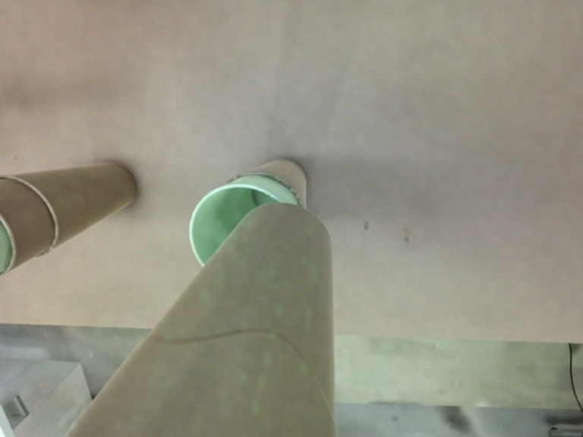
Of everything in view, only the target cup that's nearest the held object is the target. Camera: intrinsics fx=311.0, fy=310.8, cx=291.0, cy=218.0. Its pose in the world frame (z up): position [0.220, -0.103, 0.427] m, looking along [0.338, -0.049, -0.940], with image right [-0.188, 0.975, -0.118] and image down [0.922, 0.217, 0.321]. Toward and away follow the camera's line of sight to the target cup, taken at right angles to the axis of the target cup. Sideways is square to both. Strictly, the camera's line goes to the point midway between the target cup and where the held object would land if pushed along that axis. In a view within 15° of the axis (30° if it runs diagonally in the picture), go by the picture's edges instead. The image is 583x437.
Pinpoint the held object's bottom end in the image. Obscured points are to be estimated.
(284, 244)
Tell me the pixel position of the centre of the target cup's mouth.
(243, 239)
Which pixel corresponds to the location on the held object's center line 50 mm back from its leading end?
(266, 294)
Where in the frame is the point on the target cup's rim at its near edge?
(266, 193)
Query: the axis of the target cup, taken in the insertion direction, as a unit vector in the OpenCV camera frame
[0.12, -0.32, 0.94]
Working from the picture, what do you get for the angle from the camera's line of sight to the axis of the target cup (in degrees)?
28 deg
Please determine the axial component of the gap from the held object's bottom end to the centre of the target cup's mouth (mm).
23.9 mm
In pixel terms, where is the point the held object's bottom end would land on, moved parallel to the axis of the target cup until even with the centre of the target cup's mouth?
(288, 231)
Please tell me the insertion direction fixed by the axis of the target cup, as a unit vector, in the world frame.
[0.00, 0.00, -1.00]
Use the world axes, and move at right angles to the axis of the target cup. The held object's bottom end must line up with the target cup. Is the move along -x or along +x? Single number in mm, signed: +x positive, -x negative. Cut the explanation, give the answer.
15.0
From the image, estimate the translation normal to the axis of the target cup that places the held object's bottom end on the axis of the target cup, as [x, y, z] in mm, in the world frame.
[15.0, -33.6, 0.0]
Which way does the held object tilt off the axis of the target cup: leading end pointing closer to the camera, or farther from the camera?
Closer
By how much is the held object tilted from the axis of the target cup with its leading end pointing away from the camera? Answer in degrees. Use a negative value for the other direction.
-11
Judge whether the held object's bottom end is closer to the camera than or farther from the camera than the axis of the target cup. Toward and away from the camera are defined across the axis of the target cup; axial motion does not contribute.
Closer
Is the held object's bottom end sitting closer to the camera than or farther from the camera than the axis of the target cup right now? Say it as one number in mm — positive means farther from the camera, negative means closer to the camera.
-23.8
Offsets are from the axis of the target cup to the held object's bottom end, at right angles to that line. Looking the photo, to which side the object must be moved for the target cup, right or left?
Left
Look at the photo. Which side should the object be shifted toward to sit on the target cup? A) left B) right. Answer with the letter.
A
